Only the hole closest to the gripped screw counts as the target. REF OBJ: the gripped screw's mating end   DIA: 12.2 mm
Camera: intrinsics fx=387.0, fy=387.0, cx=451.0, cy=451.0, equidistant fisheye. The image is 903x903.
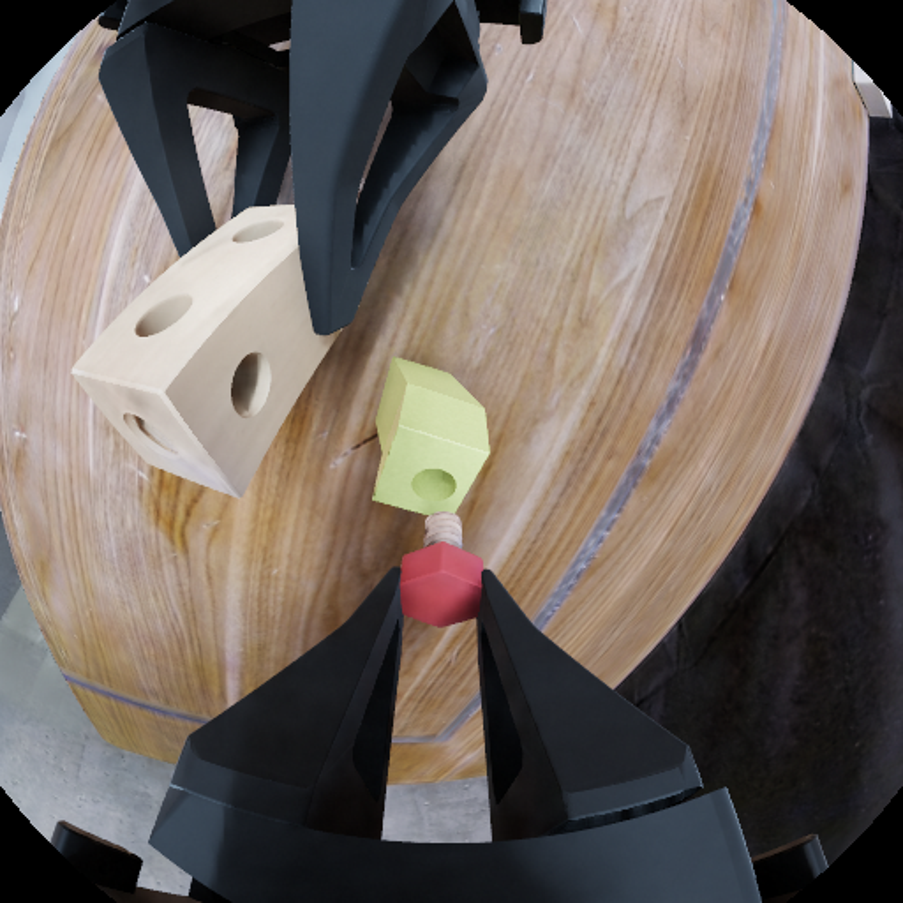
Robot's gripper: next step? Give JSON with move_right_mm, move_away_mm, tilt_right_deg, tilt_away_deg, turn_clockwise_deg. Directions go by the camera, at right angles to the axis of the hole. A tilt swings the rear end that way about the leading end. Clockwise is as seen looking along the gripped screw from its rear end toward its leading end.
{"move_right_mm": -4.0, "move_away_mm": 0.4, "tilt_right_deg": 0, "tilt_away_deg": 8, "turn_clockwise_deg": 0}

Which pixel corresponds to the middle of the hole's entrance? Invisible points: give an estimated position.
(433, 485)

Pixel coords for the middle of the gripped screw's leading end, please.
(443, 523)

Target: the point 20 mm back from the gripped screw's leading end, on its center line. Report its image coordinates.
(442, 567)

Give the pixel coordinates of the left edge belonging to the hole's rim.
(411, 484)

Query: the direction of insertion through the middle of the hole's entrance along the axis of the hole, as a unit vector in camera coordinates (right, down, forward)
[0.01, -0.62, 0.78]

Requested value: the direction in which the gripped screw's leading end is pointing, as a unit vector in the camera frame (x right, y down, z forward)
[0.00, -0.51, 0.86]

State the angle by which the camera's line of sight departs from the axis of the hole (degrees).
44

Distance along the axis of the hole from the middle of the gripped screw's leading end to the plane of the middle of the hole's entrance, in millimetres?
19 mm

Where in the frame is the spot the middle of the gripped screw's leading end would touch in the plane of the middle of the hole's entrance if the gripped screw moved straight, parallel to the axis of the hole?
(444, 485)
